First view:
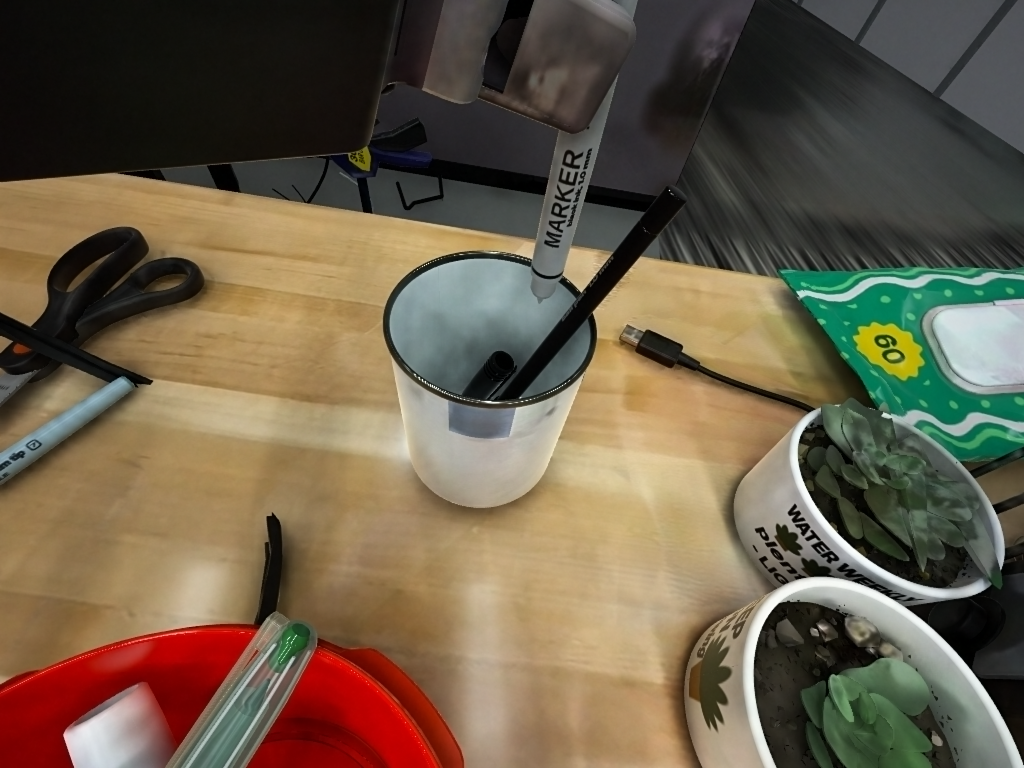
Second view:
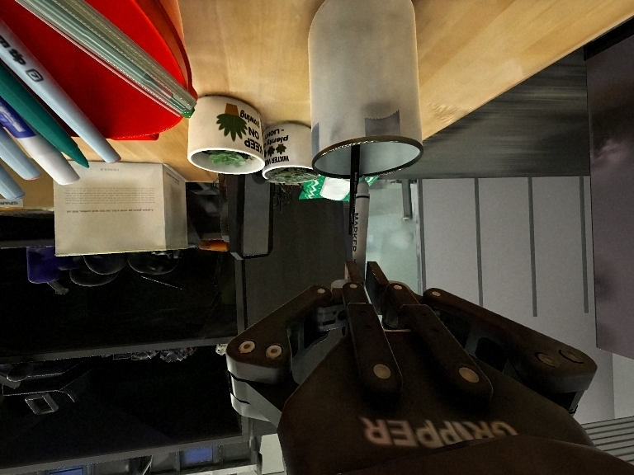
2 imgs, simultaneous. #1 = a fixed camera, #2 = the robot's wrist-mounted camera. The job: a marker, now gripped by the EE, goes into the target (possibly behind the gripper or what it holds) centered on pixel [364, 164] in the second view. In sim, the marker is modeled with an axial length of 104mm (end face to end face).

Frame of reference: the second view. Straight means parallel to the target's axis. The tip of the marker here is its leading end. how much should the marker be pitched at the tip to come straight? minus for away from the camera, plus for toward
+2°

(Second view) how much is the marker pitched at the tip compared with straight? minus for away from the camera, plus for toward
-2°

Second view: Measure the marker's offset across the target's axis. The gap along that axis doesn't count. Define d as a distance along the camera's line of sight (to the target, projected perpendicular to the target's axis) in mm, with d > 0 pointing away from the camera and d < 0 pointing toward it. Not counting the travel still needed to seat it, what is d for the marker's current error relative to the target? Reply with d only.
17.0

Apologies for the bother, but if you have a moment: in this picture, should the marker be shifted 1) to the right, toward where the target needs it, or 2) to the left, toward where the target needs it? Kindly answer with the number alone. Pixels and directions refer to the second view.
1

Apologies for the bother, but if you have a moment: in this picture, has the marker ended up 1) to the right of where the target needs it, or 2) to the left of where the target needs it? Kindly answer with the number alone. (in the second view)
2

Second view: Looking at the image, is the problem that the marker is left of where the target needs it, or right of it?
It's left of it.

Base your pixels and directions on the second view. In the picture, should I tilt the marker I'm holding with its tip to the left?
Yes

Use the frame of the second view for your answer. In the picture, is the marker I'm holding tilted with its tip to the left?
No

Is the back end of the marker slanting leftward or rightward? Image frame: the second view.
It slants leftward.
